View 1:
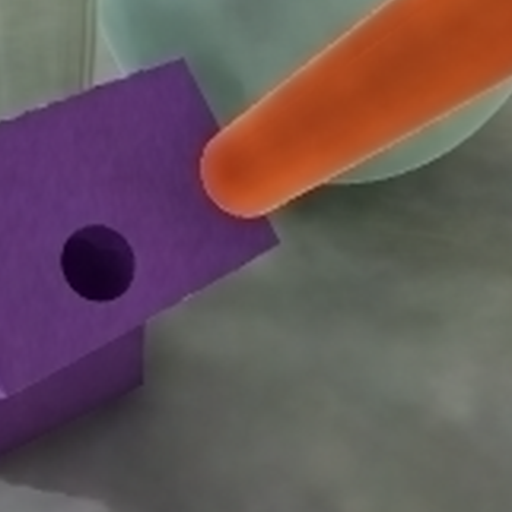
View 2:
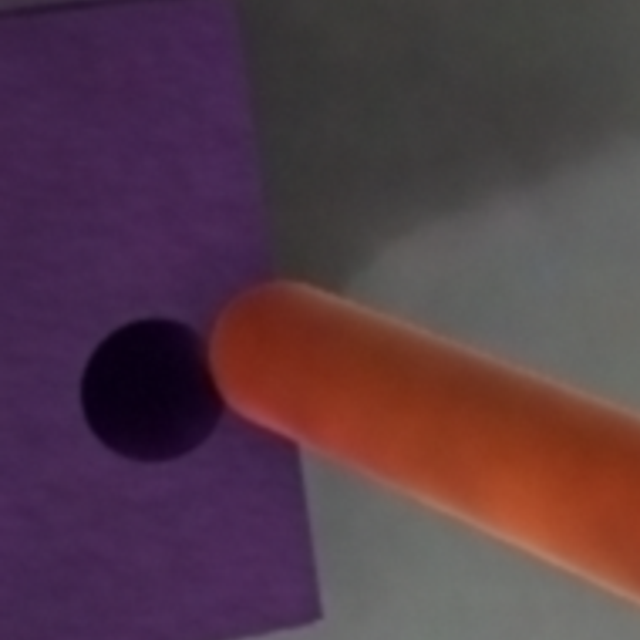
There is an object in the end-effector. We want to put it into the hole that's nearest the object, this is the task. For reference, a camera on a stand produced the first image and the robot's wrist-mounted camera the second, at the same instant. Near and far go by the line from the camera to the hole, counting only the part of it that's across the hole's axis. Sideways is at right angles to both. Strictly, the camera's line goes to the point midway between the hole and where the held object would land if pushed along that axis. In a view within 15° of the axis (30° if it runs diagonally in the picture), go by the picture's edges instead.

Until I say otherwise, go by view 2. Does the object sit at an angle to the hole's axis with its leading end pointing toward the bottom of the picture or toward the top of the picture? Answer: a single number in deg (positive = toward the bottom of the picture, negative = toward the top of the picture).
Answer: -1
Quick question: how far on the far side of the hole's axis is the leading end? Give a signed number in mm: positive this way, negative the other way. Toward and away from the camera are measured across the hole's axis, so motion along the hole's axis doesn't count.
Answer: -4.2
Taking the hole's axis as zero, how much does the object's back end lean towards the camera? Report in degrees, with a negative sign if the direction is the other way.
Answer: 1
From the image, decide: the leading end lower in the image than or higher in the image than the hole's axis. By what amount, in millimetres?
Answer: 4.8 mm higher
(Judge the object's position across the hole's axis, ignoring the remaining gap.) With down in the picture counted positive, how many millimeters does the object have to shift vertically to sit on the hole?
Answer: 4.8 mm
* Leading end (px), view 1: [240, 174]
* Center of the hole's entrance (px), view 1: [99, 263]
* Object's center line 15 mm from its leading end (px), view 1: [337, 110]
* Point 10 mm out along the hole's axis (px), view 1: [130, 245]
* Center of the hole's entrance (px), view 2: [155, 390]
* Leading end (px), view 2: [279, 352]
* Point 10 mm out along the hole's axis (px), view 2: [216, 416]
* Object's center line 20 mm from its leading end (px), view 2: [416, 411]
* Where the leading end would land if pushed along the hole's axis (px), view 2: [122, 292]
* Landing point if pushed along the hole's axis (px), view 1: [139, 233]
